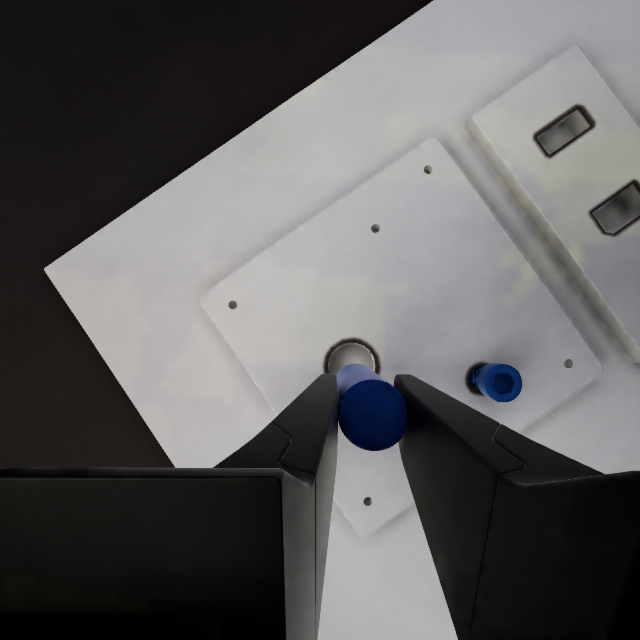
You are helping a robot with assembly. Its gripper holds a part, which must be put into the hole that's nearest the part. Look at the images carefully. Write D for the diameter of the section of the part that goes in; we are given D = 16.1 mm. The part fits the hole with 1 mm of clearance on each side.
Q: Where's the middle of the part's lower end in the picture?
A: [356, 386]
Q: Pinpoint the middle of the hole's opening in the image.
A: [351, 366]
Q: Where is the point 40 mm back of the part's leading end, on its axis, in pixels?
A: [369, 408]
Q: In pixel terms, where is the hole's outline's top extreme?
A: [351, 342]
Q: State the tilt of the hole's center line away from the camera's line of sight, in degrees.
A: 6°
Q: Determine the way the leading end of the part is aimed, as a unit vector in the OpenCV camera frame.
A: [0.01, 0.04, 1.00]
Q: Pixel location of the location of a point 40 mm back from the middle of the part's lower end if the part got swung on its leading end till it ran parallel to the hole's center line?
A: [367, 409]
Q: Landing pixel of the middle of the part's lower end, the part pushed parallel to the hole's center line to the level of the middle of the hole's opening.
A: [353, 381]
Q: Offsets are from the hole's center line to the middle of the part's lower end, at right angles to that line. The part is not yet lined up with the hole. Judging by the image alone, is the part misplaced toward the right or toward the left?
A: Toward the right
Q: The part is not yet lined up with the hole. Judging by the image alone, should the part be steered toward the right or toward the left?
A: Toward the left
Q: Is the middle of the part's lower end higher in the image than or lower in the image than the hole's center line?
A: Lower
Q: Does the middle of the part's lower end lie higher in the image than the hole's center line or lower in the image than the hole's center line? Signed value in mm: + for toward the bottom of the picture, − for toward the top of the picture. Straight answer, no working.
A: 6
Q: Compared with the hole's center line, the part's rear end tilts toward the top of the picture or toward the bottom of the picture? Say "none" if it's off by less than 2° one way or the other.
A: none
